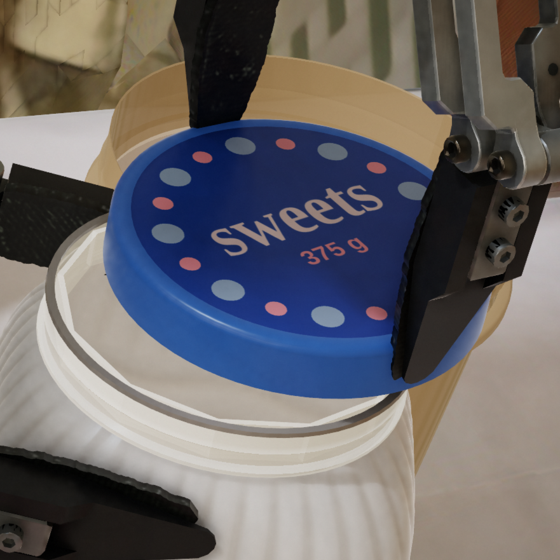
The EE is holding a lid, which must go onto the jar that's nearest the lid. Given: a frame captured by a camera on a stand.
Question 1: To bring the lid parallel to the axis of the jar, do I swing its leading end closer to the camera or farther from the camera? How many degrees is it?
Closer, 2.4°
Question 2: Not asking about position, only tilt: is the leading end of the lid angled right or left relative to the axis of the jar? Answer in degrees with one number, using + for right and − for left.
2.7
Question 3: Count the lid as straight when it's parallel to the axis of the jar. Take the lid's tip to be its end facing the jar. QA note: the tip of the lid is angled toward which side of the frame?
Right
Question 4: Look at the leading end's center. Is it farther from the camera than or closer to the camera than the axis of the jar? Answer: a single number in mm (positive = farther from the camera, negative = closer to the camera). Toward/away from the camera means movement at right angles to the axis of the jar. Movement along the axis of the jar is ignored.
10
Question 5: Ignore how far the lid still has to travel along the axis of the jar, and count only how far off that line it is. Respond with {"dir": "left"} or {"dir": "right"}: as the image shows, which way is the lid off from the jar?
{"dir": "right"}
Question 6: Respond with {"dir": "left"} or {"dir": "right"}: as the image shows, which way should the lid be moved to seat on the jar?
{"dir": "left"}
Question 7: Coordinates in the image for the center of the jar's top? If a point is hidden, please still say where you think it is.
(234, 310)
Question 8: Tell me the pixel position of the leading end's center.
(295, 271)
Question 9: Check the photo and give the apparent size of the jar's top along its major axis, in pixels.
380 px
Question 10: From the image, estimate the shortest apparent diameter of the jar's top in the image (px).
219 px
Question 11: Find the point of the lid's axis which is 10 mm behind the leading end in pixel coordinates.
(303, 236)
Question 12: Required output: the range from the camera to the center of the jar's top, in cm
50.4 cm
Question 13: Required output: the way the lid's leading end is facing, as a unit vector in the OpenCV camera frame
[-0.16, 0.78, 0.60]
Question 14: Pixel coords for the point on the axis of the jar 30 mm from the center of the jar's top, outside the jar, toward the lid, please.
(263, 200)
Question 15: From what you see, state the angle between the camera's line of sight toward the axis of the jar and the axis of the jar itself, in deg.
54.9°
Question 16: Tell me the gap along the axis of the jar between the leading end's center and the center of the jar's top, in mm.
8 mm
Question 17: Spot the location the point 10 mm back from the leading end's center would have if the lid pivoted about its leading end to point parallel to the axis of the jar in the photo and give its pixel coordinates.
(305, 235)
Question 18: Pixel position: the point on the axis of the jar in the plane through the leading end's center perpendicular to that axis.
(241, 283)
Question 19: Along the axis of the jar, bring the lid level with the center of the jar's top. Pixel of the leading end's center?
(288, 298)
